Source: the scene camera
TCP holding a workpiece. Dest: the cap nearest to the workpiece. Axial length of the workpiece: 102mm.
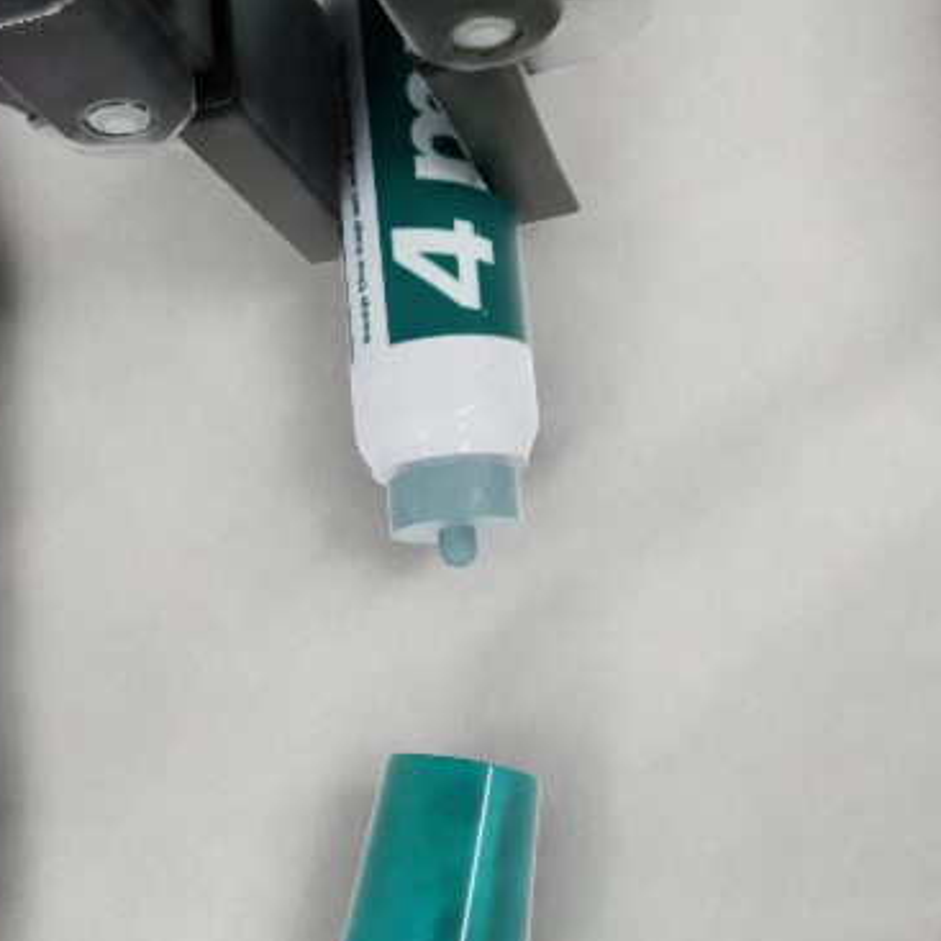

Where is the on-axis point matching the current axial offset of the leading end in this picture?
[492, 580]

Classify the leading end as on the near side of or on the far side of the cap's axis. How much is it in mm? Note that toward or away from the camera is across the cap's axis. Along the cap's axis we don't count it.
2.8 mm to the near side

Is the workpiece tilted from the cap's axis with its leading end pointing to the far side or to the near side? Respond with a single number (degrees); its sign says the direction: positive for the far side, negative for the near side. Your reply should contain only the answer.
+5

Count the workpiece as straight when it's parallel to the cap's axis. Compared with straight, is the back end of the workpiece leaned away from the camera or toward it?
Toward the camera

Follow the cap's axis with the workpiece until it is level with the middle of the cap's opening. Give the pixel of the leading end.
[429, 759]

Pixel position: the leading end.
[460, 568]

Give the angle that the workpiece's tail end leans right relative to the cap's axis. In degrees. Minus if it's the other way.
-14

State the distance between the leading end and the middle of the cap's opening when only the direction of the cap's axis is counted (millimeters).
18.4

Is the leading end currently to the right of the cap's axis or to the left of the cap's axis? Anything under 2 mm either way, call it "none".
Left

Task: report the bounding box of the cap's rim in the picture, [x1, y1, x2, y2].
[393, 754, 532, 781]

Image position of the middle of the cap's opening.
[463, 768]

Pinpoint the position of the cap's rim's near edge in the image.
[465, 759]
